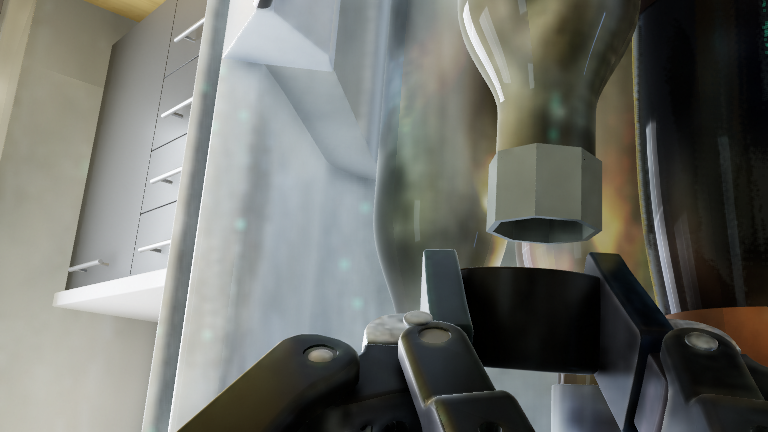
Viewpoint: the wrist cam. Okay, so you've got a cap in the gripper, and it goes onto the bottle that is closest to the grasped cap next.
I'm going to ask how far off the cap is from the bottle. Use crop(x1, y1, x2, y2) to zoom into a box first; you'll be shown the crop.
crop(370, 140, 620, 390)
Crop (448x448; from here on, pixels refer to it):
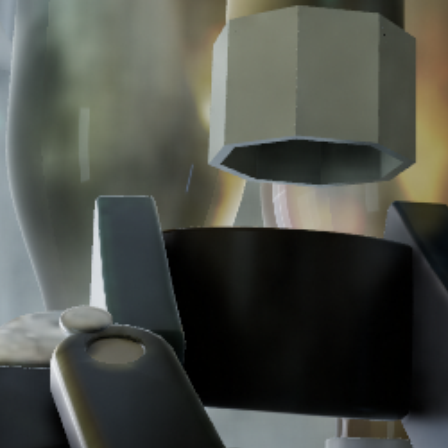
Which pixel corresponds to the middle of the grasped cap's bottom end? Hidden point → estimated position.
(281, 240)
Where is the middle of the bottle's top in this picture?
(308, 164)
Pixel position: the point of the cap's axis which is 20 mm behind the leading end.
(275, 411)
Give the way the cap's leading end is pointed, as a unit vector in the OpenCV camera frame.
[0.07, -0.98, 0.16]
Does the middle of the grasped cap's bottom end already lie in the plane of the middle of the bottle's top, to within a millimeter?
no
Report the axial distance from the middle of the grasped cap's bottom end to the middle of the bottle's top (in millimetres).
11 mm
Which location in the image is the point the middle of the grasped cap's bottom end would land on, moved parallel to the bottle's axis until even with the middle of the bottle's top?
(283, 148)
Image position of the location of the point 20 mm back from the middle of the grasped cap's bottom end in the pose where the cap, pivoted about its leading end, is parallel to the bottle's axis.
(278, 411)
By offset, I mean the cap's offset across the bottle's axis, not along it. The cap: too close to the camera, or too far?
Too close
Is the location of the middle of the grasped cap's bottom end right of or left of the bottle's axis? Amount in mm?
left, 3 mm
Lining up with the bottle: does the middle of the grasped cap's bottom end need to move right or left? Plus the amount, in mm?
right, 3 mm
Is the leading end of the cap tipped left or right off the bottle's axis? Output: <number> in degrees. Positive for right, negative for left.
1
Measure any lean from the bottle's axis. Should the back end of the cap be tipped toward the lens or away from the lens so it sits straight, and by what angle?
Toward the lens, 5°
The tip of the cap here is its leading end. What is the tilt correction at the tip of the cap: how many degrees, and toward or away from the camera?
5° away from the camera
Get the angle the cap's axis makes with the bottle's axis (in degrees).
6°
